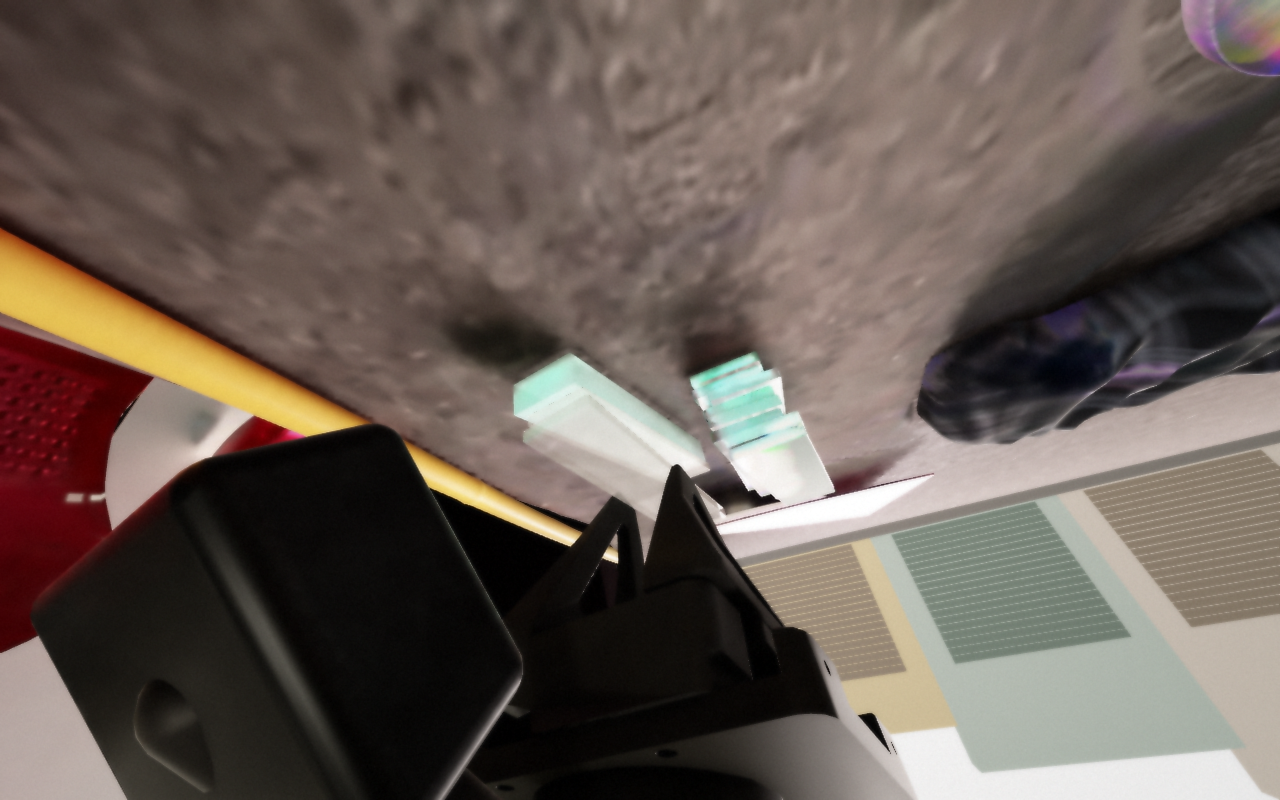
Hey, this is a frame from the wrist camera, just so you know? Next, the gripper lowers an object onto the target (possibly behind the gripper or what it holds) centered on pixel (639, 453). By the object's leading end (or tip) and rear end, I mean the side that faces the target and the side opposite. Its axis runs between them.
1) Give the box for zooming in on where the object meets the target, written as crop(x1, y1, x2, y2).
crop(470, 200, 870, 600)
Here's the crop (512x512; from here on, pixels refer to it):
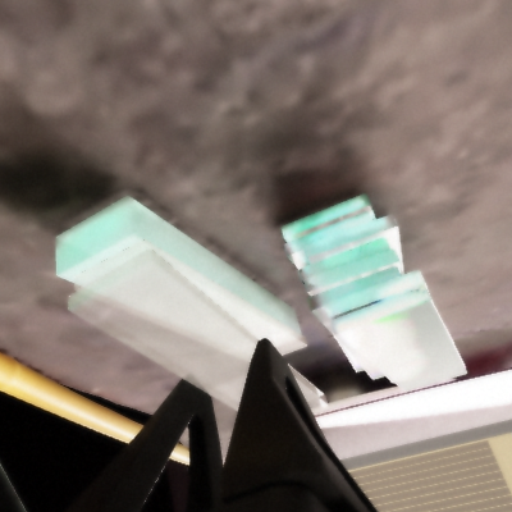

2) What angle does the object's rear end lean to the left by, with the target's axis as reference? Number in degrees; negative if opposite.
0

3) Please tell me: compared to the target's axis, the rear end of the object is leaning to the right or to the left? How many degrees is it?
0°

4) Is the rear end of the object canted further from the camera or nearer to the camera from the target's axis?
Nearer

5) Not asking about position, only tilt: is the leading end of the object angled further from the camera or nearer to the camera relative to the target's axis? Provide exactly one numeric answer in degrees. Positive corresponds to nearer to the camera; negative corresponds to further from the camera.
-12

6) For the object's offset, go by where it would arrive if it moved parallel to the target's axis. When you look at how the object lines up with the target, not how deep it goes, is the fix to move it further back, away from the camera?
Yes

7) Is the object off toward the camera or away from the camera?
toward the camera

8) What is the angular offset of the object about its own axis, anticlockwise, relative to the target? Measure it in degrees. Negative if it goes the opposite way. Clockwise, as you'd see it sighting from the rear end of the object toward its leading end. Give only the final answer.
-1

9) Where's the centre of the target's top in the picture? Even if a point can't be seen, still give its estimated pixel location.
(216, 324)

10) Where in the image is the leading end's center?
(222, 355)

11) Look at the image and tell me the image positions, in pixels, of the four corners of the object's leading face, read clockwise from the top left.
(67, 295), (150, 246), (325, 394), (265, 419)

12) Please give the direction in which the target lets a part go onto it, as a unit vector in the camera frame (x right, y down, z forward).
[-0.17, -0.84, 0.51]

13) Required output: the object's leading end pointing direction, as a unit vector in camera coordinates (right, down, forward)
[-0.15, -0.72, 0.68]

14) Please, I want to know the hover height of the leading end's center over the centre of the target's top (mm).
15.5 mm

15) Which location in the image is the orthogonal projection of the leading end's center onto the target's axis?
(223, 363)

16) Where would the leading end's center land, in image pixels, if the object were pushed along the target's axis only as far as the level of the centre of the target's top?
(215, 315)

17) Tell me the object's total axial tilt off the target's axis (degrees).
12°
